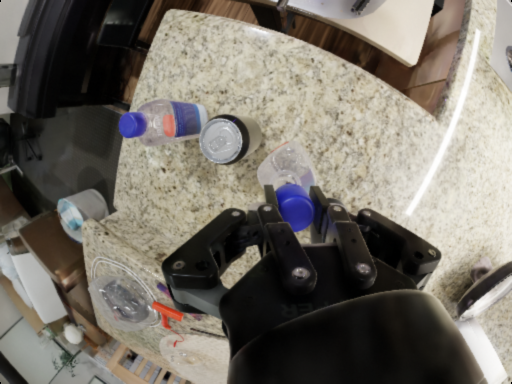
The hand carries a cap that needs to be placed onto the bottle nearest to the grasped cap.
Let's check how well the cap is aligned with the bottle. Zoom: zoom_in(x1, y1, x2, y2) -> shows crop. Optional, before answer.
zoom_in(230, 140, 330, 240)
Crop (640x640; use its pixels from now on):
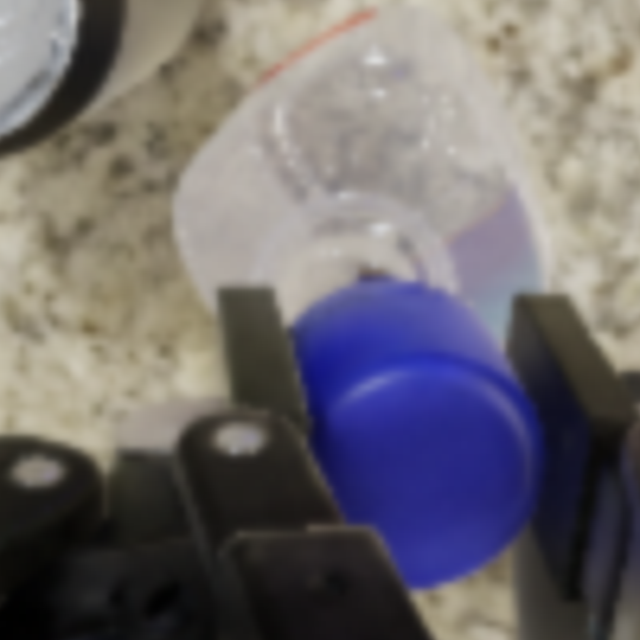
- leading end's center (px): (383, 394)
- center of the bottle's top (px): (345, 330)
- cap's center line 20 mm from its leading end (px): (413, 472)
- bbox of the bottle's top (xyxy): [260, 246, 431, 410]
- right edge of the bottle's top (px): (431, 343)
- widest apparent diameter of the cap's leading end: 248 px
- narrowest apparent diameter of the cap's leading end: 220 px
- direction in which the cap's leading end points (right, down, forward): [-0.03, -0.39, 0.92]
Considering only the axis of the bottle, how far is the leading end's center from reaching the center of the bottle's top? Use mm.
Unclear at this size: roughly 23 to 44 mm. A closer look would help.
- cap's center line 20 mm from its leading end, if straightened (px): (376, 457)
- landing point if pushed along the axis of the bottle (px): (391, 314)
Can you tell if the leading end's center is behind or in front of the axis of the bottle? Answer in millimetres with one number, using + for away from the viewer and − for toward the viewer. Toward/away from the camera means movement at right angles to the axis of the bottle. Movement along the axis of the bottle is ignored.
-3.5
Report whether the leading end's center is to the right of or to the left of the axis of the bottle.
right
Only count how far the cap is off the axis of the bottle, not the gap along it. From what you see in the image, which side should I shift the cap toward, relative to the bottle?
The left
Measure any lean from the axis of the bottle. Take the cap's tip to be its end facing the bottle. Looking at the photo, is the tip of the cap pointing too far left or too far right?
It's pointing too far left.
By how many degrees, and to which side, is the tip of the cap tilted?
13° to the left
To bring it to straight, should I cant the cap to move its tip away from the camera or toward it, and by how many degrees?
Tip away from the camera, 4°
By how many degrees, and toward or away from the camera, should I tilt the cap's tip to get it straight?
4 degrees, away from the camera.
